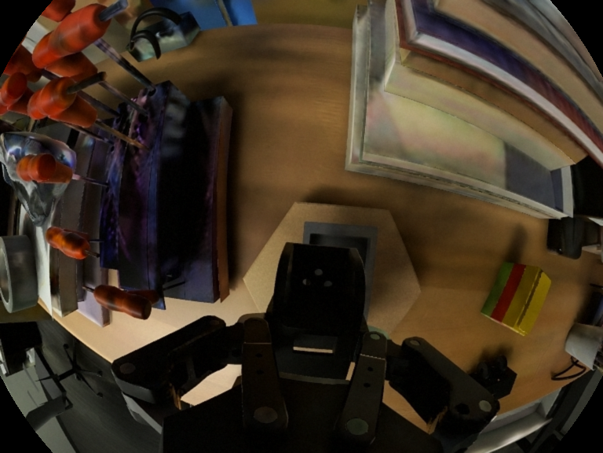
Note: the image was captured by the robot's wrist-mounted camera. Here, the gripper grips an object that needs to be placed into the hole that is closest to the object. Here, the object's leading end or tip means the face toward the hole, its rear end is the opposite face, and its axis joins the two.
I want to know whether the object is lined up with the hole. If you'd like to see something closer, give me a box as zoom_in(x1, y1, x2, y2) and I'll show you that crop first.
zoom_in(260, 220, 470, 430)
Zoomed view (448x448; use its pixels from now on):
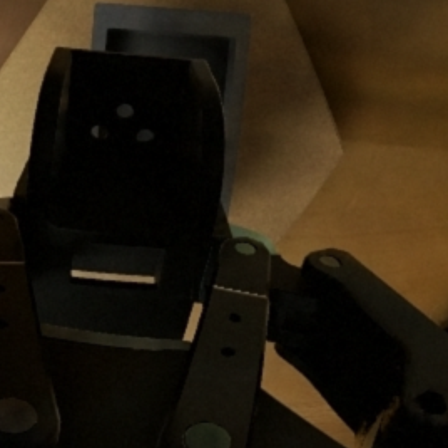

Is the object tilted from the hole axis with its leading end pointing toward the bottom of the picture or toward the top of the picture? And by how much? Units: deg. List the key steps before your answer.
Leading end at (117, 174)
30 mm back along its center line: (114, 229)
If it were straight, that would be at (116, 207)
The difference has a component of 23.8 px toward the bottom of the picture
At about 3.44 px/mm, that's 23.8 / 3.44 = 6.9 mm
Its rear end leans asin(6.9 / 30) = 13° that way, so its leading end points toward the top of the picture
Answer: 13 degrees up

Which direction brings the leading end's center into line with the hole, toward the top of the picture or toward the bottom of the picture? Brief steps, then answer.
Leading end at (117, 174), hole at (161, 145)
Gap along the axis ≈ 29.1 mm
Pushed straight in, it lands at (117, 151)
Its miss has a component of 5.9 px toward the bottom of the picture
Scale that way ≈ 2.56 px/mm
Offset = 5.9 / 2.56 = 2.3 mm
Answer: Up

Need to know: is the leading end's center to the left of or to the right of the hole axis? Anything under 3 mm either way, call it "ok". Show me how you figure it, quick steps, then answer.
Leading end at (117, 174), hole at (161, 145)
Gap along the axis ≈ 29.1 mm
Pushed straight in, it lands at (117, 151)
Its miss has a component of 44.5 px to the left
Scale that way ≈ 2.66 px/mm
Offset = 44.5 / 2.66 = 16.7 mm
Answer: Left

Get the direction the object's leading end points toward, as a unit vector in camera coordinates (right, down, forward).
[0.07, -0.20, 0.98]
